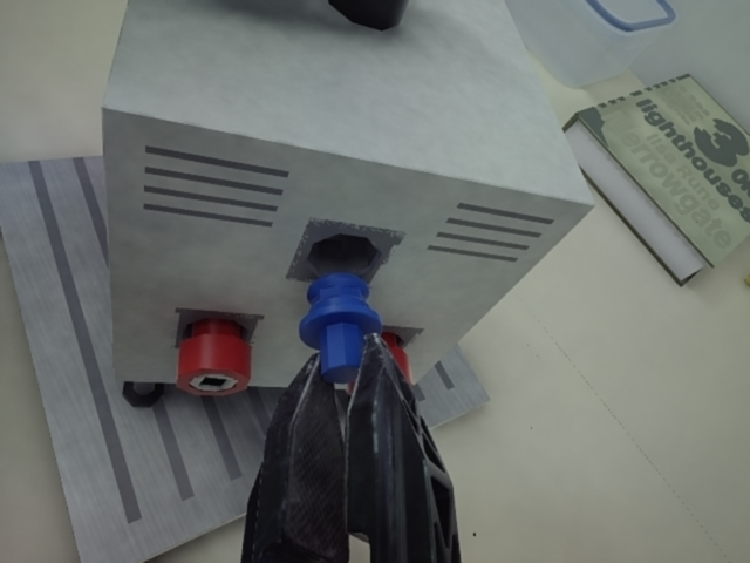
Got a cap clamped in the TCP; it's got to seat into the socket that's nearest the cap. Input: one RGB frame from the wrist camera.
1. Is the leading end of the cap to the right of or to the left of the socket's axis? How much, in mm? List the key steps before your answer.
Leading end at [337, 286], socket at [342, 257]
Gap along the axis ≈ 3.9 mm
Pushed straight in, it lands at [336, 275]
Its miss has a component of 7.4 px to the left
Scale that way ≈ 3.48 px/mm
Offset = 7.4 / 3.48 = 2.1 mm
Answer: 2.1 mm left
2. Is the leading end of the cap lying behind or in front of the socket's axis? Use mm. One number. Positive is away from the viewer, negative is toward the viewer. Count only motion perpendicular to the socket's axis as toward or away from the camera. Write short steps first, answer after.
Leading end at [337, 286], socket at [342, 257]
Gap along the axis ≈ 3.9 mm
Pushed straight in, it lands at [336, 275]
Its miss has a component of 17.7 px away from the viewer
Scale that way ≈ 2.0 px/mm
Offset = 17.7 / 2.0 = 8.8 mm
Answer: +8.8
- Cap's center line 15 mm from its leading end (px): [341, 331]
